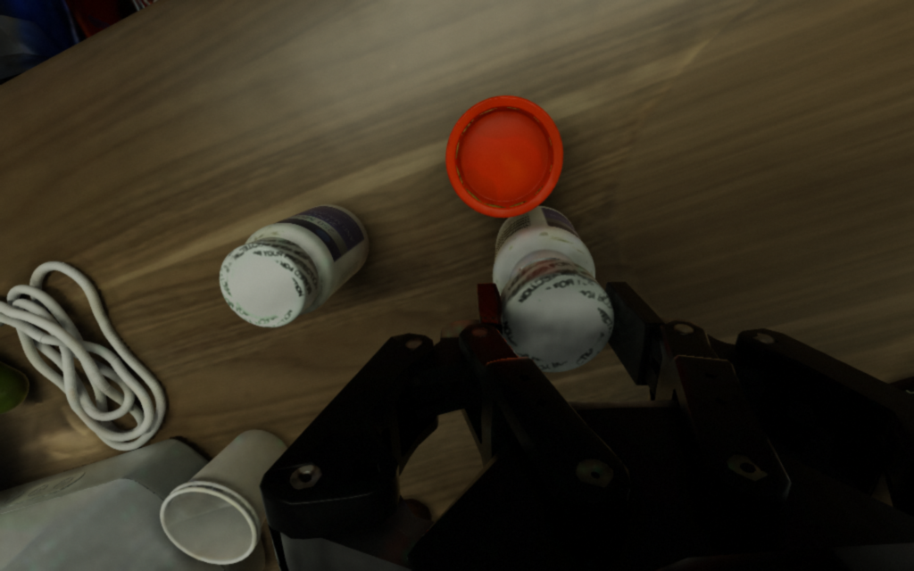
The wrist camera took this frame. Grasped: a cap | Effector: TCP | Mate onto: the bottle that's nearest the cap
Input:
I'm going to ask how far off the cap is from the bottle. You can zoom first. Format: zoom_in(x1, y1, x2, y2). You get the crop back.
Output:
zoom_in(470, 220, 620, 370)
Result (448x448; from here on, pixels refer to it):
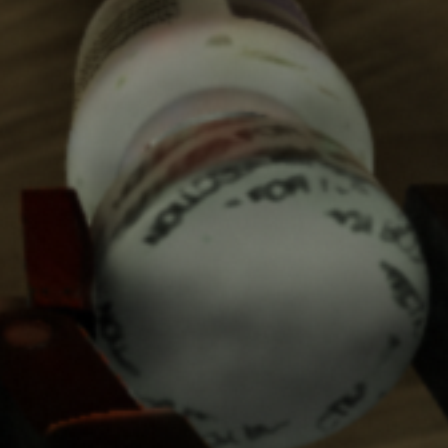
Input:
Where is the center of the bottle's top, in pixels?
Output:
x=229, y=221
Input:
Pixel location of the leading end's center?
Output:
x=235, y=253
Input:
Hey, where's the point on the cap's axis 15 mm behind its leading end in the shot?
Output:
x=259, y=310
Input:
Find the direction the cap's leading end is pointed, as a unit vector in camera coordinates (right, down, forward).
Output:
[0.00, -0.41, 0.91]
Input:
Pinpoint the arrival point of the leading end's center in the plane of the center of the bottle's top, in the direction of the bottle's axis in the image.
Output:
x=227, y=219
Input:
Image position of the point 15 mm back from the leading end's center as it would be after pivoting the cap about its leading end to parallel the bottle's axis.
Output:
x=246, y=301
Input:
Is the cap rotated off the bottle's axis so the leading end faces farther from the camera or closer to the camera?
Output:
closer
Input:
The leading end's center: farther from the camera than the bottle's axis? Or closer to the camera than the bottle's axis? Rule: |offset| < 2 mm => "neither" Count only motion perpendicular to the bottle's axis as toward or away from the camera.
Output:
neither
